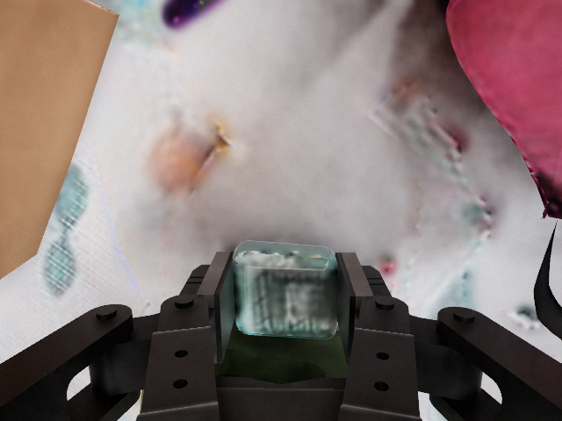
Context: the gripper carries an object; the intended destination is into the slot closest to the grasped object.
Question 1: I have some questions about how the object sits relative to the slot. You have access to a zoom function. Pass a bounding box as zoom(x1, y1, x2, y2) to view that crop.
zoom(140, 151, 410, 421)
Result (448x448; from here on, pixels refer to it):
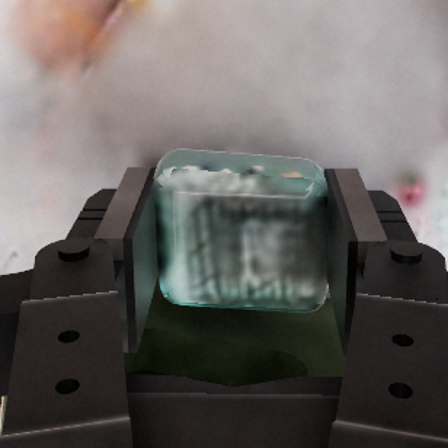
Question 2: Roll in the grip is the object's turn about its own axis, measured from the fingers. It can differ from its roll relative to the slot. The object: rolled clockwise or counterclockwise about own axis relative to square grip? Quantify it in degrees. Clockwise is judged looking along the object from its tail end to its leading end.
0 degrees
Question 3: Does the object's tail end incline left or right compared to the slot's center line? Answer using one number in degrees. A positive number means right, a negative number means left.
-7
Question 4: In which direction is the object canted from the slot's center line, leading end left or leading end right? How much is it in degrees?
right, 7 degrees
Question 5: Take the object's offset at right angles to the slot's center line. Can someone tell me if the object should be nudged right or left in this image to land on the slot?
It should be nudged left.
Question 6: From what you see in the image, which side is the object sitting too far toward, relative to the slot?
The right
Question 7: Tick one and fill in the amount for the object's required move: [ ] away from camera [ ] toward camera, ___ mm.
Toward camera, 17 mm
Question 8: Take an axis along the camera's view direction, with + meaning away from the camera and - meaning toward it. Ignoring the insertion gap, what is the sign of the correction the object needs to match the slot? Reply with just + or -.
-
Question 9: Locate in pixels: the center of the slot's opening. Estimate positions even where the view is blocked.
(215, 366)
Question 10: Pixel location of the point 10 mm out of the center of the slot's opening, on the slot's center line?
(224, 322)
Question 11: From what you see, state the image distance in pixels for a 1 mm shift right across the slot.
5.0
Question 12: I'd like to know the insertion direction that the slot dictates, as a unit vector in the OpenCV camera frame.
[-0.17, 0.95, 0.26]
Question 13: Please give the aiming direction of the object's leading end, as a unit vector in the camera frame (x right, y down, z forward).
[-0.06, 0.96, 0.26]
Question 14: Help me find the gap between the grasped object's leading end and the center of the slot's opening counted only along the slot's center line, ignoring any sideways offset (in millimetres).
7 mm
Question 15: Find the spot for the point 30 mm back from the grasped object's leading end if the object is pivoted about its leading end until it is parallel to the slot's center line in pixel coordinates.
(267, 170)
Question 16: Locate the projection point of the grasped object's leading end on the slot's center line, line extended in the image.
(221, 337)
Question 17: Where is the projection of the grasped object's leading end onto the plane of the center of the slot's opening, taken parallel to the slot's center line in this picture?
(236, 323)
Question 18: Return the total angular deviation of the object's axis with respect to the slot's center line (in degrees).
7 degrees
